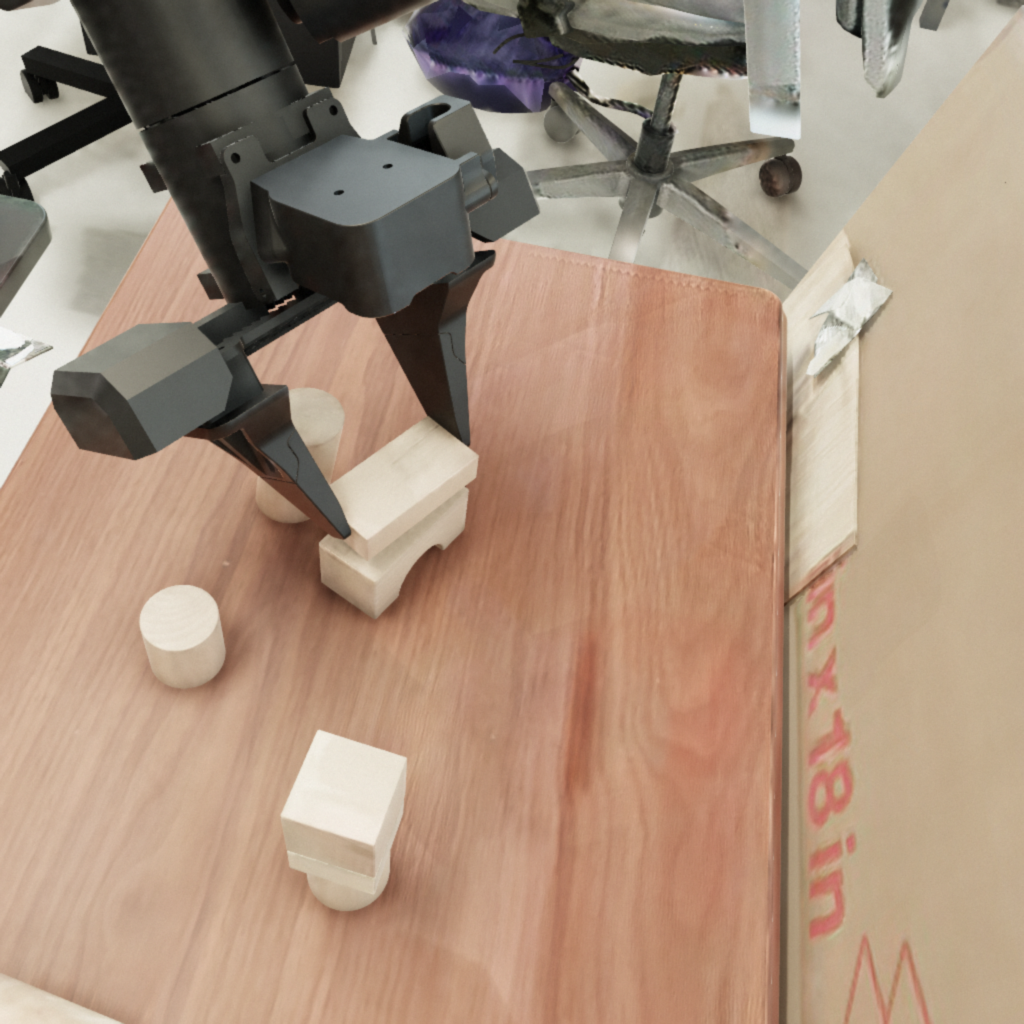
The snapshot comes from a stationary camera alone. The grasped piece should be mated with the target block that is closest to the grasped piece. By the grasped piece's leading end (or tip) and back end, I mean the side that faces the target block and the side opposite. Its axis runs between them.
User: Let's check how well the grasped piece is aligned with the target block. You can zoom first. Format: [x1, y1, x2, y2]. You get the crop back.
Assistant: [240, 380, 540, 680]
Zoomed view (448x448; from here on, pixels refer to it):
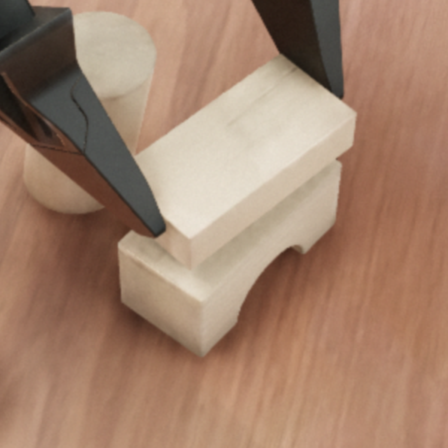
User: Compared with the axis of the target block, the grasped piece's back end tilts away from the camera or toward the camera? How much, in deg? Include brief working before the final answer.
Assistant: If it were straight, the grasped piece would be seen about 38° from end-on
It's seen about 38° from end-on
Its back end leans 38 - 38 = 0°
Answer: 0 degrees
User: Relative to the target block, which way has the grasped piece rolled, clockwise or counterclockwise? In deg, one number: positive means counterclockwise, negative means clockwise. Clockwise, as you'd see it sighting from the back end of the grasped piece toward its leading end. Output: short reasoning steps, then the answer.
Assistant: Across its leading end, its midline runs from [151, 238] to [315, 115]
Matched to the target block, that would run from [161, 246] to [305, 108]
So it's rolled about 7° clockwise
Answer: -7
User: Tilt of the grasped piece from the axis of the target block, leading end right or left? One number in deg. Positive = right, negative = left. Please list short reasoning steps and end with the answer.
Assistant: Leading end at [236, 174]
10 mm back along its center line: [236, 151]
If it were straight, that would be at [237, 151]
The difference has a component of 0.4 px left
At about 3.82 px/mm, that's 0.4 / 3.82 = 0.1 mm
Its back end leans asin(0.1 / 10) = 1° that way, so its leading end points right
Answer: +1
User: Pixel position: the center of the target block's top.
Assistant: [233, 201]
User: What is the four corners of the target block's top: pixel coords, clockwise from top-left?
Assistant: [115, 242], [260, 108], [344, 162], [202, 302]
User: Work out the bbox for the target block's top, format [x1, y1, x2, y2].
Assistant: [115, 108, 344, 302]
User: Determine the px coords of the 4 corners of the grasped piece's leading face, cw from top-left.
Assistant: [113, 205], [278, 86], [353, 146], [190, 271]
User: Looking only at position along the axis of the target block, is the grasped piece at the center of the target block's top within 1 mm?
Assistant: No
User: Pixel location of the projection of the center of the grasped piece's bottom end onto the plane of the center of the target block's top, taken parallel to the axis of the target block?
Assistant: [235, 201]
